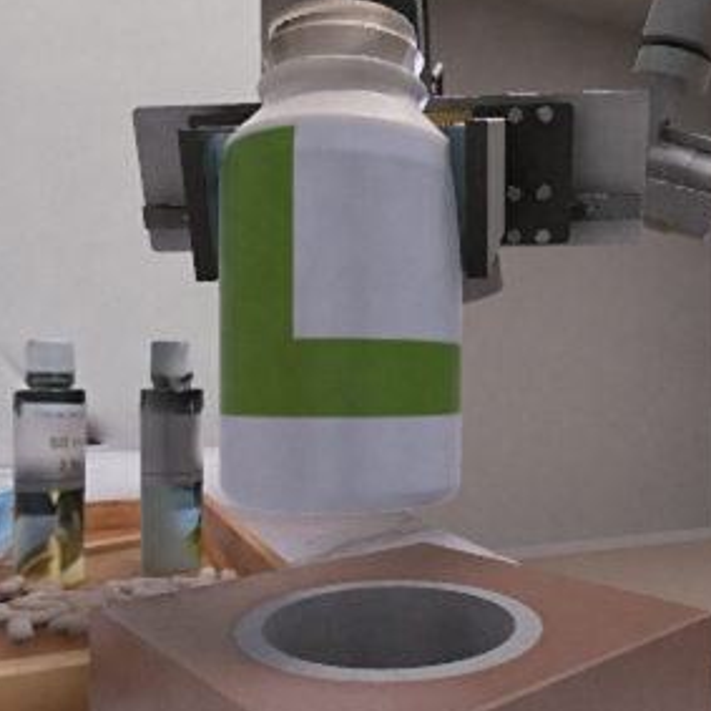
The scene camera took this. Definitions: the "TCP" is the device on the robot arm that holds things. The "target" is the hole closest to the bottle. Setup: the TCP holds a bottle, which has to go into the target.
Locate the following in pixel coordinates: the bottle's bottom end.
(341, 495)
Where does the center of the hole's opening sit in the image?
(389, 620)
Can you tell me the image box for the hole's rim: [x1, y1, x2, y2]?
[261, 586, 516, 669]
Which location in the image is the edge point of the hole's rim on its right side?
(513, 617)
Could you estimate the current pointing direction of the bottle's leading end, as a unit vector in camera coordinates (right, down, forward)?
[0.00, 1.00, -0.03]
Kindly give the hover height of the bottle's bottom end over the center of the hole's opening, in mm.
25 mm
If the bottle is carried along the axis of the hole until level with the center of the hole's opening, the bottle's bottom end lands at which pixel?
(342, 619)
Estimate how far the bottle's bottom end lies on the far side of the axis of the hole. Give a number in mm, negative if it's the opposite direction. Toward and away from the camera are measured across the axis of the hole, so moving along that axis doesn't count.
+2
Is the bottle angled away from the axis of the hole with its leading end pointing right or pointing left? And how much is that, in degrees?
0°
